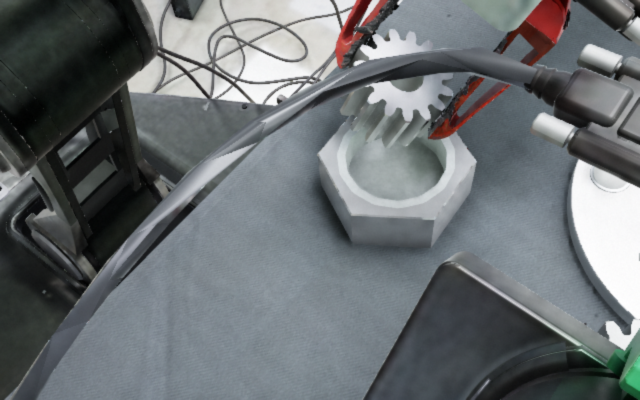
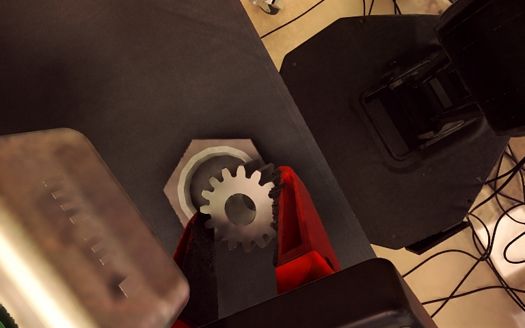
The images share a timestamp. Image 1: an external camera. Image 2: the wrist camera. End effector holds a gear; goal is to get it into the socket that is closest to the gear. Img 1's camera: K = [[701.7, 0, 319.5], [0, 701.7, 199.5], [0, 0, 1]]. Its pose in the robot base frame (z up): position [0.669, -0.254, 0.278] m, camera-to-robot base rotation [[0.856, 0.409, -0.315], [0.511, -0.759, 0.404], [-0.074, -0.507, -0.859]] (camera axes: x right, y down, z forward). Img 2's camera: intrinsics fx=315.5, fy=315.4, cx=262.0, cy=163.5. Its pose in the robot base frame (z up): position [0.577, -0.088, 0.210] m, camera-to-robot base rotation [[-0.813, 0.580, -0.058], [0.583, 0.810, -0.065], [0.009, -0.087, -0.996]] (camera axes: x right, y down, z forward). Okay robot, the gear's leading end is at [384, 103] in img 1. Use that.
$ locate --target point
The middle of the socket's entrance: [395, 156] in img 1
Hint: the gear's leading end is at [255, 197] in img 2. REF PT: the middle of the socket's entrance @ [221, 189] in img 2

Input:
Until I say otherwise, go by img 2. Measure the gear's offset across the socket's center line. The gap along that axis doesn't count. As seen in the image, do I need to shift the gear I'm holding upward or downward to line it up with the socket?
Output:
upward

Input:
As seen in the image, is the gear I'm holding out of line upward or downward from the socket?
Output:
downward

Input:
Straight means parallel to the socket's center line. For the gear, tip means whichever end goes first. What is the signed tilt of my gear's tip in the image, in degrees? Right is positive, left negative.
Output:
16°

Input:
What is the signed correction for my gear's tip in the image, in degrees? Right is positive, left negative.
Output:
-16°

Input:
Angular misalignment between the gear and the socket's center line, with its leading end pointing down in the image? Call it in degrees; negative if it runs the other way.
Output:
-12

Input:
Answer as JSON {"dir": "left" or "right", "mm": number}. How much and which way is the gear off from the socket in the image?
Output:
{"dir": "right", "mm": 20.2}

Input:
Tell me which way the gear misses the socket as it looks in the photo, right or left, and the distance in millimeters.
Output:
Right, 20.2 millimeters
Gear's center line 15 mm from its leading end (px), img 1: [396, 86]
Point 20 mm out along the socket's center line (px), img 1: [396, 129]
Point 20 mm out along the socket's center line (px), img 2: [216, 188]
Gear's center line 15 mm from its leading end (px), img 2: [247, 204]
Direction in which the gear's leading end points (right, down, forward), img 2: [0.27, -0.13, 0.95]
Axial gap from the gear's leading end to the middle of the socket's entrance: 11.2 mm
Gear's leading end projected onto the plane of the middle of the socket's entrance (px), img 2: [256, 197]
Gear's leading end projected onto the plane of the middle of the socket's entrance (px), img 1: [384, 119]

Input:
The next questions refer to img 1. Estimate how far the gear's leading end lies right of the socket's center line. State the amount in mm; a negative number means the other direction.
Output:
-5.2

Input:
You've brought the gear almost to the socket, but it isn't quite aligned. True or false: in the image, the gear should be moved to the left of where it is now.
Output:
False
